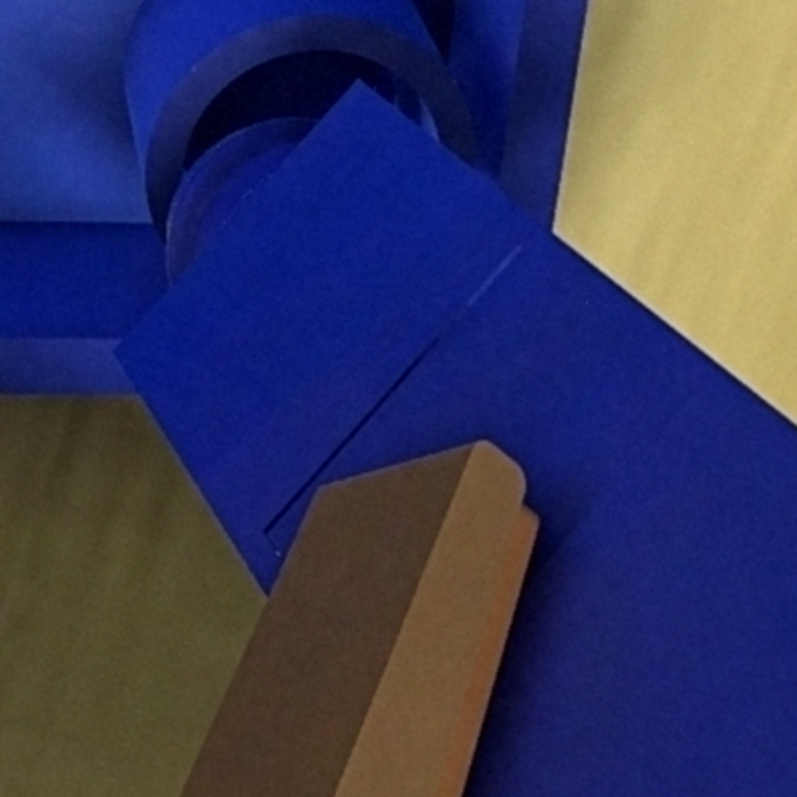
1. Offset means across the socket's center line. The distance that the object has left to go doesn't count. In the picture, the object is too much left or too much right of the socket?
Too much left
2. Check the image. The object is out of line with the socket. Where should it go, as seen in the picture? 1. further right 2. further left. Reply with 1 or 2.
1
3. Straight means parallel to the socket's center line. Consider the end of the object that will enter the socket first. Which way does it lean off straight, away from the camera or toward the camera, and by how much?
Away from the camera, 4.2°
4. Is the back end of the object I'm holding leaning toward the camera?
Yes.
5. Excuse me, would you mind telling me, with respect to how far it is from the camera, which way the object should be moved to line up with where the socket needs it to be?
Nearer the camera
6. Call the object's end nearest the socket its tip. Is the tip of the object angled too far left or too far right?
Too far left
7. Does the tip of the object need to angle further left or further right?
Further right
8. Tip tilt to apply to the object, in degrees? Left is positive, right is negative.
-10.9°
